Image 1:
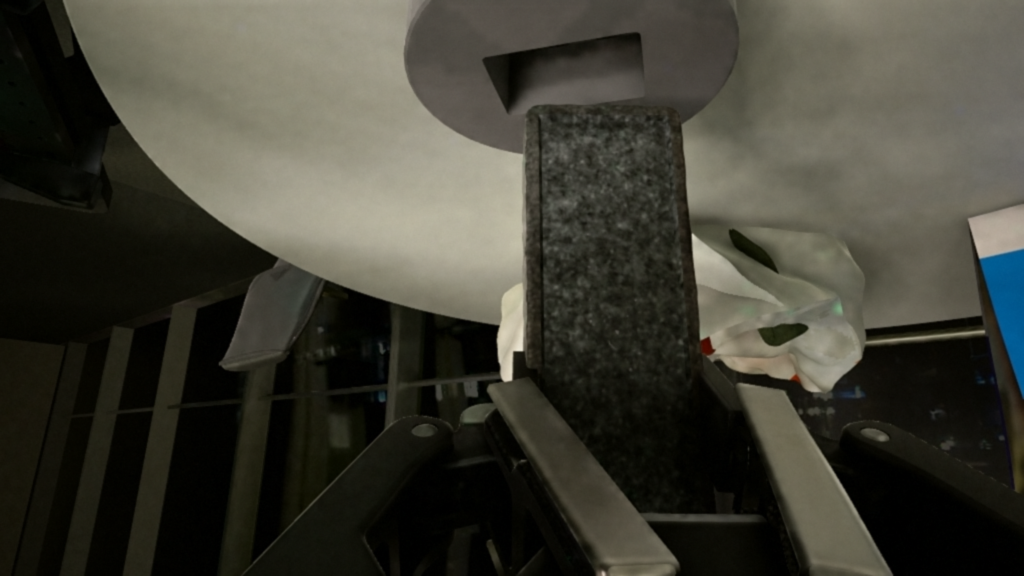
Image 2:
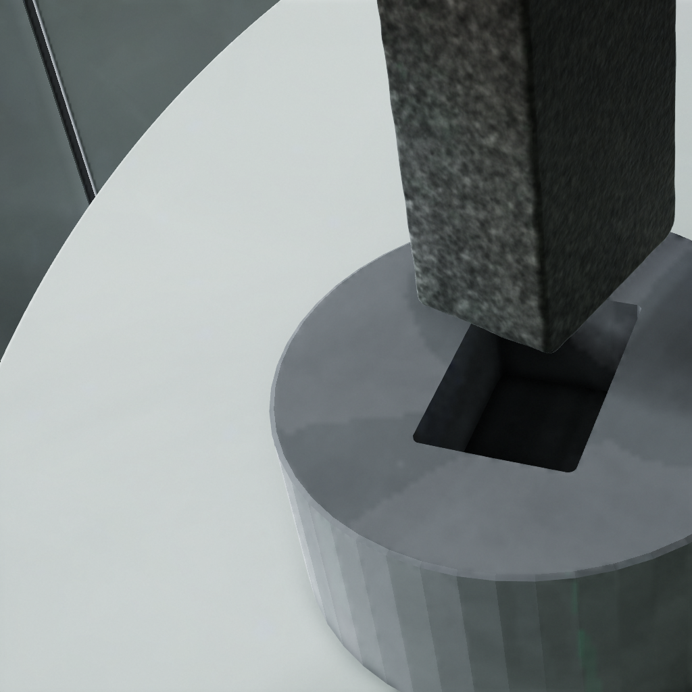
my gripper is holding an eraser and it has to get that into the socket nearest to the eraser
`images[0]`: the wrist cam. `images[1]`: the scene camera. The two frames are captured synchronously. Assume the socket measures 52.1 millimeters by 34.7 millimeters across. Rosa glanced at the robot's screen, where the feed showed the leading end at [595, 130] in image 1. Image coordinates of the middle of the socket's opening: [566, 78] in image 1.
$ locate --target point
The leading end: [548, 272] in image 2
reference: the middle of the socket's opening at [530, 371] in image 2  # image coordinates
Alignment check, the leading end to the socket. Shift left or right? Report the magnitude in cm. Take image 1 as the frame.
Left, 0.9 cm

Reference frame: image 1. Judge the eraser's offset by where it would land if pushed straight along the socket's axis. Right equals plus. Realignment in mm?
-9 mm

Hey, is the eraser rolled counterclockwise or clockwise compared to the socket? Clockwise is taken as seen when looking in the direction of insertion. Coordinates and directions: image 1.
Clockwise

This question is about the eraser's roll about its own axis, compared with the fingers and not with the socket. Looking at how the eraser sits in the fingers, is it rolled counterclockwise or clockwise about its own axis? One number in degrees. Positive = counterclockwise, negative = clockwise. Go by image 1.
0.3

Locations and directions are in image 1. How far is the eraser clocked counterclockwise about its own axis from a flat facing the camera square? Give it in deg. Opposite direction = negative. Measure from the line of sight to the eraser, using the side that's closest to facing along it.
-10.2

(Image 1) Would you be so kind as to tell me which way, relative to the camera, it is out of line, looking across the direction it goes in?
Away from the camera

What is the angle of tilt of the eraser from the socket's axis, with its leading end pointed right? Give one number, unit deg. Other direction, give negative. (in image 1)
-1.0
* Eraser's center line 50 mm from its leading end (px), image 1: [601, 270]
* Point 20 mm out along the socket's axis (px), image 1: [567, 128]
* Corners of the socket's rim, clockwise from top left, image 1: [480, 57], [640, 30], [645, 96], [508, 115]
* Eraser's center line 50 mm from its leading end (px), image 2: [535, 57]
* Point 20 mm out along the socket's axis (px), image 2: [523, 298]
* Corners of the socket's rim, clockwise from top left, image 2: [492, 283], [642, 305], [574, 474], [409, 441]
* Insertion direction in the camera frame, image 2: [0.15, 0.74, 0.65]
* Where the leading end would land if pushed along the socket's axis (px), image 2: [554, 345]
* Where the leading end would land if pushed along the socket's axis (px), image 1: [593, 78]

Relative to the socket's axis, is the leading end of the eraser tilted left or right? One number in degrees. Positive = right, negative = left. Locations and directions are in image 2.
-0.6
